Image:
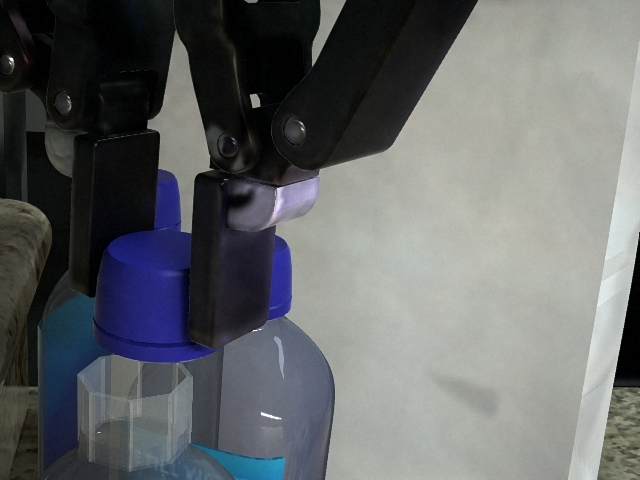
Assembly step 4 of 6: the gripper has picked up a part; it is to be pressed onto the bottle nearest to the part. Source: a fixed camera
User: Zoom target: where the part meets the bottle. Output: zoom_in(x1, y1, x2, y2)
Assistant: zoom_in(20, 150, 270, 400)
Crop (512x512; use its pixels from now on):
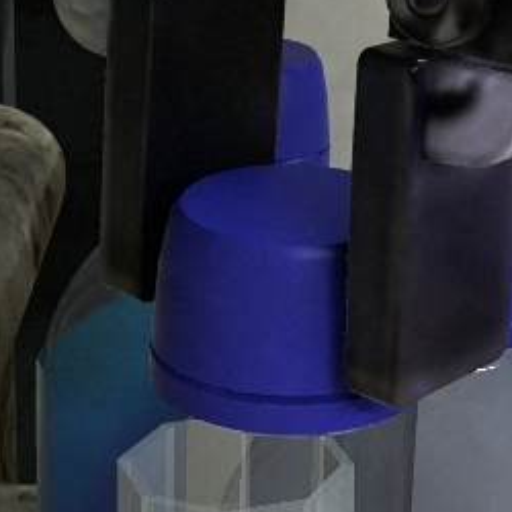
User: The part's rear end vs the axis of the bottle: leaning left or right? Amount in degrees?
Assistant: 0 degrees
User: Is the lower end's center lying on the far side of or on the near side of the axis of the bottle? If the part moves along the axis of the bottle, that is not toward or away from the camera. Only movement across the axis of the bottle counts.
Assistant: Far side
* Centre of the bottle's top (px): (236, 461)
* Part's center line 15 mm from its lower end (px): (294, 257)
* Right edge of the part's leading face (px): (430, 379)
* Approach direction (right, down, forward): [-0.07, 0.95, 0.32]
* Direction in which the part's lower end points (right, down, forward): [-0.08, 0.94, 0.34]
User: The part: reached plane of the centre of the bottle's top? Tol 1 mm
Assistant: No
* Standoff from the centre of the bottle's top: 8.0 mm
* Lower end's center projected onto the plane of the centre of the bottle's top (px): (289, 442)
